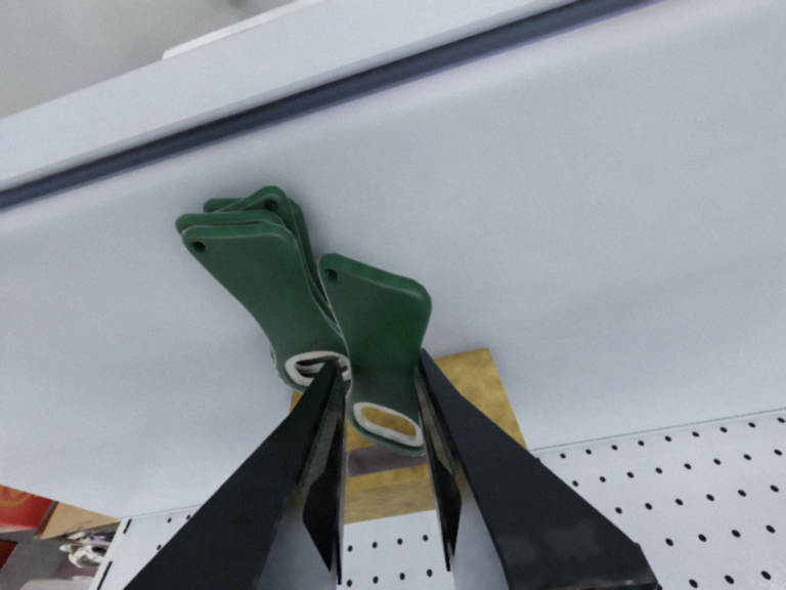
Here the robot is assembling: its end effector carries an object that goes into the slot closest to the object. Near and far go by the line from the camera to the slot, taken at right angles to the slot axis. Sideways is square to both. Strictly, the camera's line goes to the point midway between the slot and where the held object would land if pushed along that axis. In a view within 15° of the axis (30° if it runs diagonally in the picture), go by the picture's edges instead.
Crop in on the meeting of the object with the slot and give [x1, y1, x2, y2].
[160, 180, 500, 520]
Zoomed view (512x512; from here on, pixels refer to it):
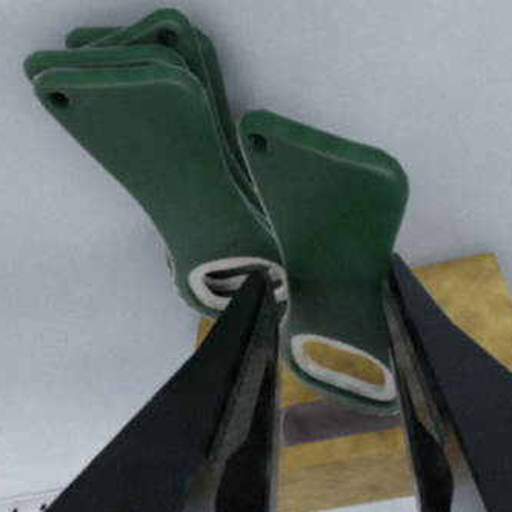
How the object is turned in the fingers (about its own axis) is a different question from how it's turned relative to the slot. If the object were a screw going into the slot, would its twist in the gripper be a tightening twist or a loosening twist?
It would be a tightening twist of 25 degrees.
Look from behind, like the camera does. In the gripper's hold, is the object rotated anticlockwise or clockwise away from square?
It's rotated clockwise by 25 degrees.
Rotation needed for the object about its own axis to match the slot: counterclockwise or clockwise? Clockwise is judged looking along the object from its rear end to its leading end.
Counterclockwise
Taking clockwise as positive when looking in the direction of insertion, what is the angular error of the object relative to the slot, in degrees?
25°
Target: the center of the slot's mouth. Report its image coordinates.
(354,413)
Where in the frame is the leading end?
(348,402)
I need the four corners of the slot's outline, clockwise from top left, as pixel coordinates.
(282,409), (424,382), (431,418), (282,445)
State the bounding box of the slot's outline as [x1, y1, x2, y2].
[282, 382, 431, 445]
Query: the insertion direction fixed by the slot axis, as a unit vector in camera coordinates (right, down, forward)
[0.23, 0.72, 0.66]
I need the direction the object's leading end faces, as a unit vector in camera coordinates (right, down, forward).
[0.07, 0.79, 0.61]
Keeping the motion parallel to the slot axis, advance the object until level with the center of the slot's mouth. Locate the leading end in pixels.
(354,411)
